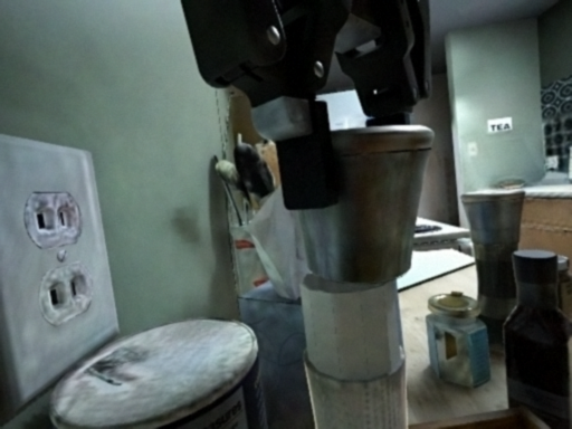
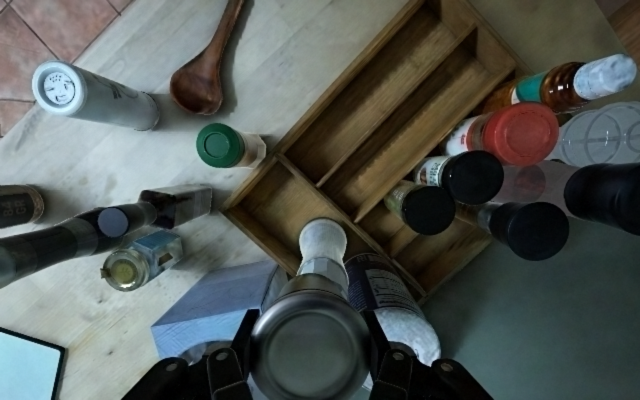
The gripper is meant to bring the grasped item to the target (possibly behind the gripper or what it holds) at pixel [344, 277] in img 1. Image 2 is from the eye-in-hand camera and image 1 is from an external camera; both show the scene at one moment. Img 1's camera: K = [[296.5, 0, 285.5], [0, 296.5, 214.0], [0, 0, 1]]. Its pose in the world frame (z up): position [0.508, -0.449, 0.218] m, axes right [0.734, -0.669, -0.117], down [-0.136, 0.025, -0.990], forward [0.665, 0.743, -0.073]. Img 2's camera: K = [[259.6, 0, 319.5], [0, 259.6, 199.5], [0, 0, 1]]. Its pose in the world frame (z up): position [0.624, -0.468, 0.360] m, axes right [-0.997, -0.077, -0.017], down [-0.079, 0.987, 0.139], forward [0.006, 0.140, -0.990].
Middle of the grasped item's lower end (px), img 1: (356, 263)
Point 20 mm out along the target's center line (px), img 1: (340, 235)
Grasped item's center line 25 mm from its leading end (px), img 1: (355, 212)
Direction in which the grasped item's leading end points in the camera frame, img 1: [0.07, 0.98, 0.19]
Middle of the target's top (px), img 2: (321, 304)
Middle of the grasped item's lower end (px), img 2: (310, 304)
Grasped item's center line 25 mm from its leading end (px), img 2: (310, 321)
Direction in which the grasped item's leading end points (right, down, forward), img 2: [-0.04, -0.03, 1.00]
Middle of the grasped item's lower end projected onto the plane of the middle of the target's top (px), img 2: (310, 301)
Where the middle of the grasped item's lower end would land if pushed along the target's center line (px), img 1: (357, 272)

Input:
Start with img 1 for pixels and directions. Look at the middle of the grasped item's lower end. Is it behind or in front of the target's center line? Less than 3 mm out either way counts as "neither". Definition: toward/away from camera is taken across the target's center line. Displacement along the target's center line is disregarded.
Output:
Behind

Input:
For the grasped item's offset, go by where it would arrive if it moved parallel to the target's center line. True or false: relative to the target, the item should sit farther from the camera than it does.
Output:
False

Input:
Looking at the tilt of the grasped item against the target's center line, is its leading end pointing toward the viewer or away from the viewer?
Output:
Away

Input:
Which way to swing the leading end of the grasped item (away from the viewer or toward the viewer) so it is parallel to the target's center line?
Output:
Toward

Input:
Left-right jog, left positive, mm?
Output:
6.3 mm

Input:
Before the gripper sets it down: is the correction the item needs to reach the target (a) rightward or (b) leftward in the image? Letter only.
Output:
b

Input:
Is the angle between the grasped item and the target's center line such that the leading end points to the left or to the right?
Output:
Left

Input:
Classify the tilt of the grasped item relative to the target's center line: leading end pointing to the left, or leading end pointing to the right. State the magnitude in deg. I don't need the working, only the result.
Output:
4° left

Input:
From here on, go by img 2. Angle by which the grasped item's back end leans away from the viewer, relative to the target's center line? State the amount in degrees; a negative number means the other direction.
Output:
-7

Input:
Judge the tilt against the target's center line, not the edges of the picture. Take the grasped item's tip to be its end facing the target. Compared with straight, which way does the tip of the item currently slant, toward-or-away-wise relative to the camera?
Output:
Away from the camera
